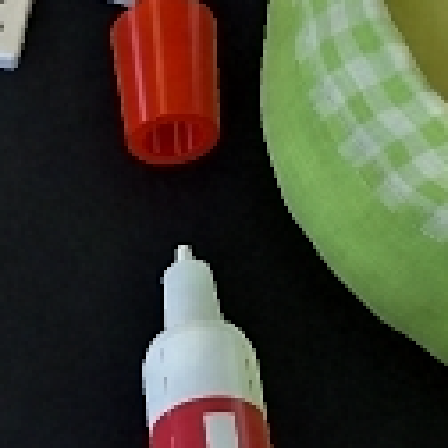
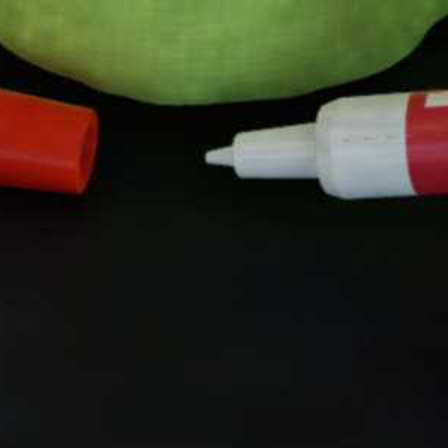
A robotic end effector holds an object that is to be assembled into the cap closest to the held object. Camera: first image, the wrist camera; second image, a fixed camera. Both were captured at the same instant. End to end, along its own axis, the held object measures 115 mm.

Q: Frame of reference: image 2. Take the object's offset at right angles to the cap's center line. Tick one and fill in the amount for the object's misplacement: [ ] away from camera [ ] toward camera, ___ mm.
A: Toward camera, 2.6 mm
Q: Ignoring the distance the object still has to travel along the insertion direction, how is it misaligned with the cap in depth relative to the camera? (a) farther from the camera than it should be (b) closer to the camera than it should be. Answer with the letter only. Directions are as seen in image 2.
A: b
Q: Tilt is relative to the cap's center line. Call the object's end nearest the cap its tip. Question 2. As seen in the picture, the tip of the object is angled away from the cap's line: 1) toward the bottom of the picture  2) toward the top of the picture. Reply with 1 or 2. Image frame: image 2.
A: 1
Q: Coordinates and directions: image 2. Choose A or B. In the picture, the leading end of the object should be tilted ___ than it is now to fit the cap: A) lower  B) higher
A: B
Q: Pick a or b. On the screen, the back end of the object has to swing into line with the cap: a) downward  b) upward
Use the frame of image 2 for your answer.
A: a
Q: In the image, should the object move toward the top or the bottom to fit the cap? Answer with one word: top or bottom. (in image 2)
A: bottom
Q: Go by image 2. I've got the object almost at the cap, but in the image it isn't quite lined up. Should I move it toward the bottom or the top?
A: bottom
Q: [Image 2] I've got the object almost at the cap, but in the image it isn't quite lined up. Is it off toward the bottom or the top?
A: top
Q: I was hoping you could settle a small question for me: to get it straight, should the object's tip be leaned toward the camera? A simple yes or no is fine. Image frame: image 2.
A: Yes
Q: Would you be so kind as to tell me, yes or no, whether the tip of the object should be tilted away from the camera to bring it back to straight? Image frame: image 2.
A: No
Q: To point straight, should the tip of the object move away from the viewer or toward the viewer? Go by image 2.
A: toward
